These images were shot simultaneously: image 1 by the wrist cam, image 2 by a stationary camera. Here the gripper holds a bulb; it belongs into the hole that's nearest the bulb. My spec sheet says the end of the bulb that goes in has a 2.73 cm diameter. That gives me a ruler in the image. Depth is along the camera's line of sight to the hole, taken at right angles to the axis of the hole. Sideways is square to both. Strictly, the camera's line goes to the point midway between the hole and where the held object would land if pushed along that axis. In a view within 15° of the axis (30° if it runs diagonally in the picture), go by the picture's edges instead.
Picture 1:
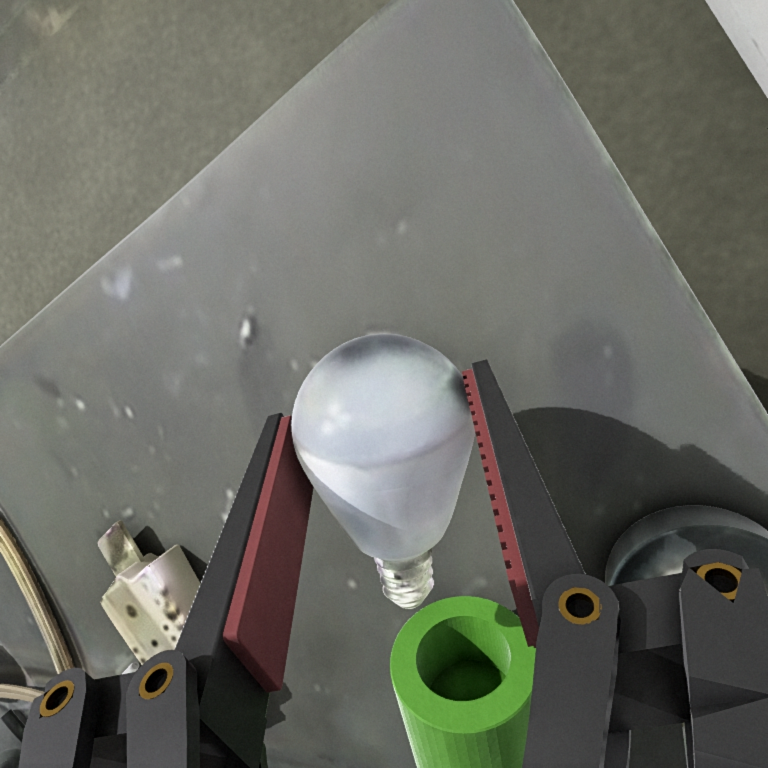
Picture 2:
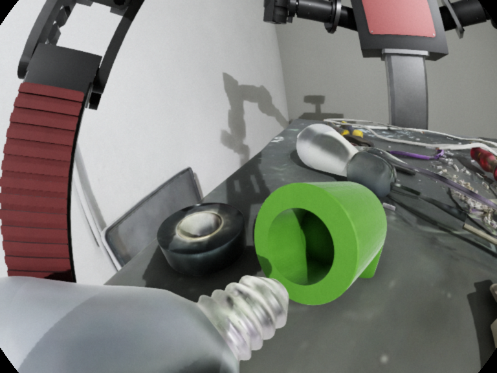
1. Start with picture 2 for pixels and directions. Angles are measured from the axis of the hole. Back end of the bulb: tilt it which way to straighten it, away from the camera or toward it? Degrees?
Toward the camera, 9.2°
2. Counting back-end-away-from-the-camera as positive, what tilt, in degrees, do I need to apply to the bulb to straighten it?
-9.2 degrees
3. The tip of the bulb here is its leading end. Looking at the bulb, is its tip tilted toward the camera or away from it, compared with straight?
toward
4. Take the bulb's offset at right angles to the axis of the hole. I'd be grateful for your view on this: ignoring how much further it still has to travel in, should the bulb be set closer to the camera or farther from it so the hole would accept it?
farther
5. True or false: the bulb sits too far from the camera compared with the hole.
False
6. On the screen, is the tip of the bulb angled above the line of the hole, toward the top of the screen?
Yes
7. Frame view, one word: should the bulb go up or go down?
up
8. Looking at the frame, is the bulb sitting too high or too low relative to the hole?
Too low
